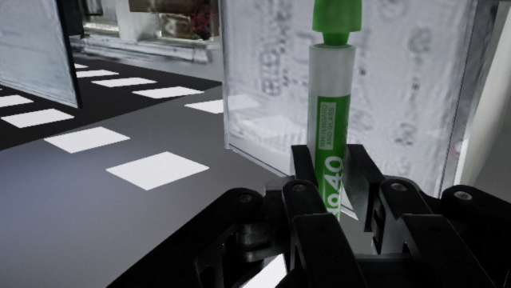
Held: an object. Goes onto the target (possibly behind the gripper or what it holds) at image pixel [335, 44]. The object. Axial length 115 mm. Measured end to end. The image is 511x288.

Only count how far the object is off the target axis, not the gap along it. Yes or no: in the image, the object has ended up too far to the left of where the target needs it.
Yes

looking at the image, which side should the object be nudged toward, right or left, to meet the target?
right

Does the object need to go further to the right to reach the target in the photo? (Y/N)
Y
